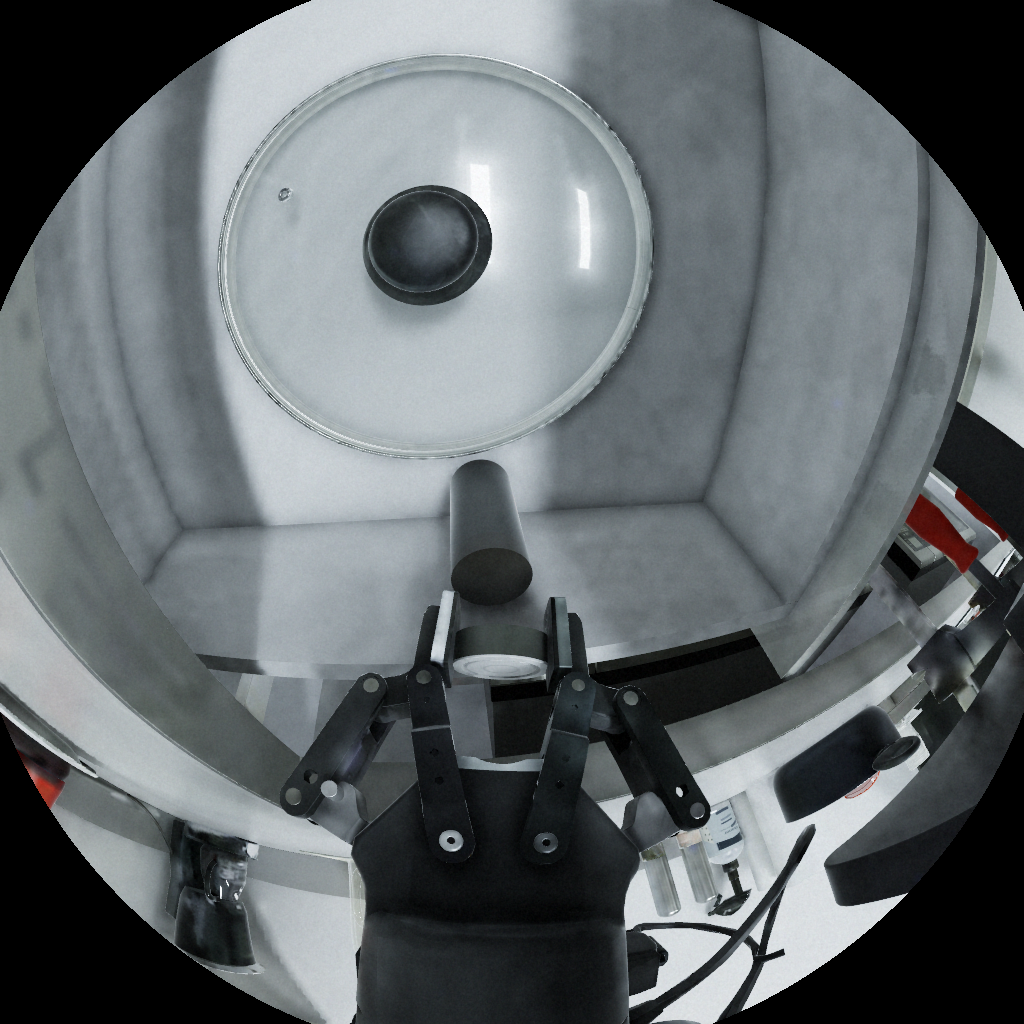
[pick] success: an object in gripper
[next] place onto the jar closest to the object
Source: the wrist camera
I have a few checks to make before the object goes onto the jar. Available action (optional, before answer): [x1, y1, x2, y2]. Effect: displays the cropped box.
[400, 480, 620, 700]
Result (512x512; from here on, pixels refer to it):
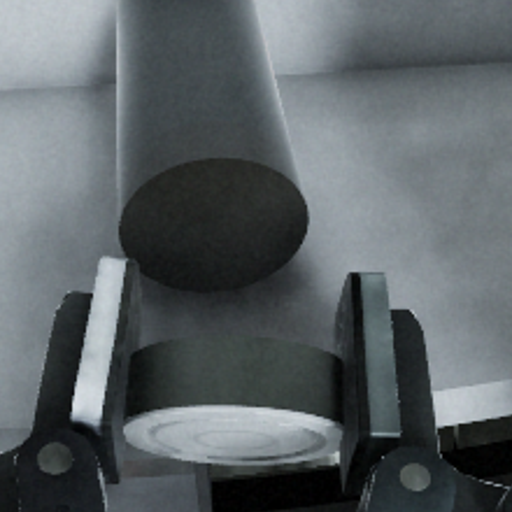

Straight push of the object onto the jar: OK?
No. Swing the object's rear end 9.7 degrees right and 16.6 degrees closer to the camera, pivoting on its leading end. Then push it straight on.

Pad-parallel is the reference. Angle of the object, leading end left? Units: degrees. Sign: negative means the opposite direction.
+0.6
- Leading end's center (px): [237, 373]
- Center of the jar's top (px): [214, 230]
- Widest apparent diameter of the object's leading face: 223 px
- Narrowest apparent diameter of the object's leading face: 68 px
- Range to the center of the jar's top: 18.7 cm
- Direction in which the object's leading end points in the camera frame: [0.02, -0.80, 0.61]
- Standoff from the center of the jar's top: 37.2 mm
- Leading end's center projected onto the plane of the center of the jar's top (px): [216, 230]
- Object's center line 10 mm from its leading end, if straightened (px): [244, 419]
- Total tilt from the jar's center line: 19.1 degrees
